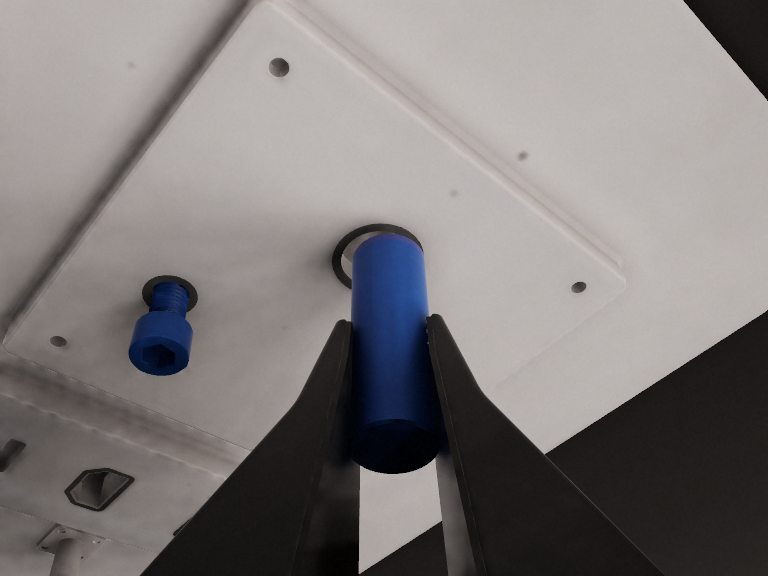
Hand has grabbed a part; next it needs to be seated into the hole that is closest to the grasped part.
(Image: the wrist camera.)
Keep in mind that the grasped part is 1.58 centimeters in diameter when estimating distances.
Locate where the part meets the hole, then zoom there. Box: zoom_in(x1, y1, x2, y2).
zoom_in(180, 140, 520, 480)
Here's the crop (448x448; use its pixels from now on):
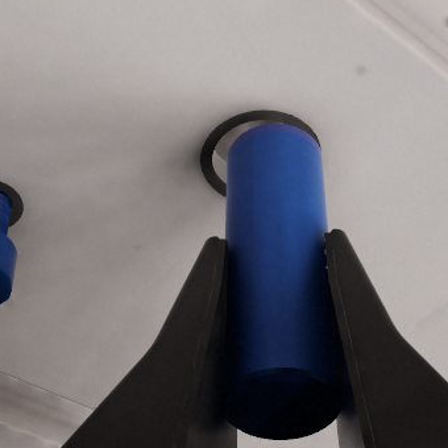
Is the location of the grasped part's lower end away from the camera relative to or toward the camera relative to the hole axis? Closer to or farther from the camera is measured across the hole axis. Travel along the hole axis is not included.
toward
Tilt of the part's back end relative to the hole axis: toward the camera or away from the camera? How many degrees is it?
away, 1 degree
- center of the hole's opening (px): (261, 159)
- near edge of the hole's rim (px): (255, 120)
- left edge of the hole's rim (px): (212, 165)
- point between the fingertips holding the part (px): (282, 268)
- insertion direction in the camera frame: [-0.09, -0.66, 0.74]
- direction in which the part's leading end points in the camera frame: [-0.01, -0.68, 0.73]
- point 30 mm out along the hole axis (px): (276, 284)
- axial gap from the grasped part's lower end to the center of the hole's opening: 6.2 mm
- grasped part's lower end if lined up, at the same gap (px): (264, 182)
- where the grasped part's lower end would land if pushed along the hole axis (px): (271, 135)
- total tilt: 4 degrees
